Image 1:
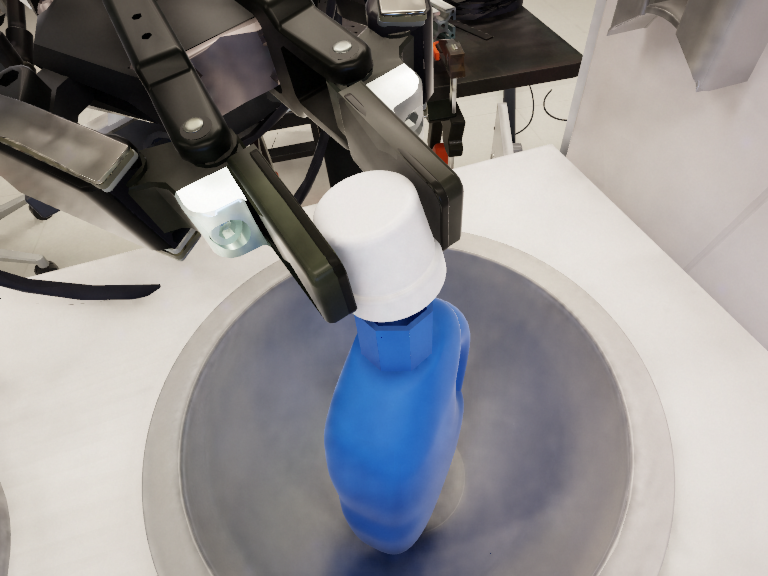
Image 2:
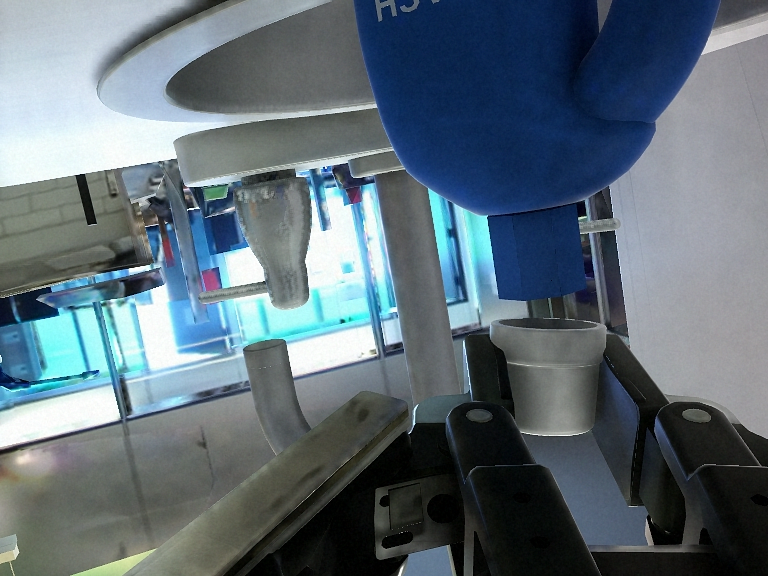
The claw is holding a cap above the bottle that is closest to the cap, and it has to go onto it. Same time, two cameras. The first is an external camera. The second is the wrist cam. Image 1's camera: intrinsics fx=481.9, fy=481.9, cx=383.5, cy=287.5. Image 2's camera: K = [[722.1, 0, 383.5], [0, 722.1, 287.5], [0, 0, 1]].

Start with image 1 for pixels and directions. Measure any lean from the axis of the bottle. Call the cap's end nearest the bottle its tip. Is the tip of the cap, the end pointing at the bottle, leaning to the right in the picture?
Yes
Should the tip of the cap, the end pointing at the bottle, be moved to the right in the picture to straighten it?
No
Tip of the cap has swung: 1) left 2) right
2
